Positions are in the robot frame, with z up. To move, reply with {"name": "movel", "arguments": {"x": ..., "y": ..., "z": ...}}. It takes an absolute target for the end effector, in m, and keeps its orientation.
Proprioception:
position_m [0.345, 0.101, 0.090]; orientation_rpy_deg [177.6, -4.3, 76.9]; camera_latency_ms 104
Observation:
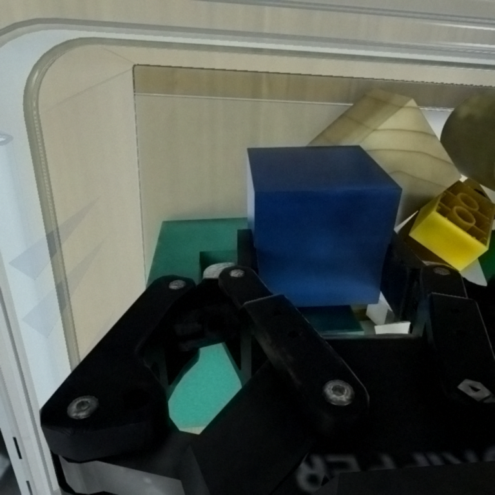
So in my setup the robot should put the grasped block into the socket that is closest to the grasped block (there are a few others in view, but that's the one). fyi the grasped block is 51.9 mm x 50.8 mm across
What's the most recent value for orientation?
[177.6, -4.3, 76.9]

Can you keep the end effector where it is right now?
{"name": "movel", "arguments": {"x": 0.345, "y": 0.101, "z": 0.090}}
